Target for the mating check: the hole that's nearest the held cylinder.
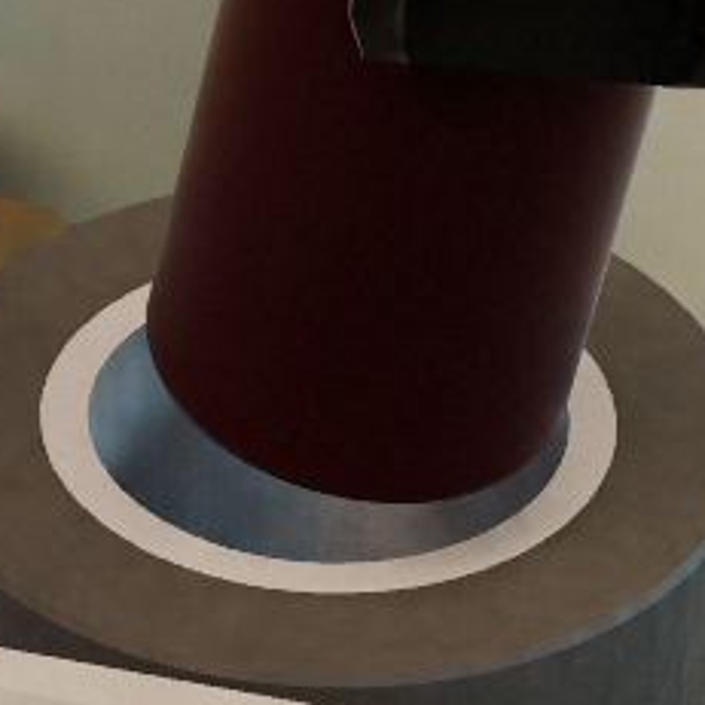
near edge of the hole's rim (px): [323, 563]
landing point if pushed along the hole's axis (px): [352, 450]
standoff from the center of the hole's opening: 6.9 mm
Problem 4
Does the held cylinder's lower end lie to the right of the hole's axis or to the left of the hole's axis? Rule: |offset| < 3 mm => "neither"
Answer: neither
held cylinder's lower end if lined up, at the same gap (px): [331, 327]
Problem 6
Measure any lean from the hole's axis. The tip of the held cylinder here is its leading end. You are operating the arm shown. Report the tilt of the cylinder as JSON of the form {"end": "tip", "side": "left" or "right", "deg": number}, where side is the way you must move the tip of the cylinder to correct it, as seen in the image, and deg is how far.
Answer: {"end": "tip", "side": "right", "deg": 9.7}
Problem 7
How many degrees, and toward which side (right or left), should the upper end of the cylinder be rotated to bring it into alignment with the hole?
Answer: 9.7° to the left
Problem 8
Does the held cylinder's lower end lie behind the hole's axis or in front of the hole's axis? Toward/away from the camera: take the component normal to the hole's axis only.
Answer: in front
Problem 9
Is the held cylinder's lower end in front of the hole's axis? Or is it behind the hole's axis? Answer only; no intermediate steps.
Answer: in front
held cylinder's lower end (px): [355, 361]
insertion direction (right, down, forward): [-0.03, 0.83, 0.55]
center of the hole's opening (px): [328, 416]
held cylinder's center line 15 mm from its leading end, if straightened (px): [362, 163]
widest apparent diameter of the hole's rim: 483 px
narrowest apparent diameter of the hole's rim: 287 px
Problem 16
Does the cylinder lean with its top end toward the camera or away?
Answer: toward
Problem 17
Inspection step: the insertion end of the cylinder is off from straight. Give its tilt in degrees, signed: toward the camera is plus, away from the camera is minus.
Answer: -4.8°
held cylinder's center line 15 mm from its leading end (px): [402, 180]
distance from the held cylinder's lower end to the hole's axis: 3.8 mm
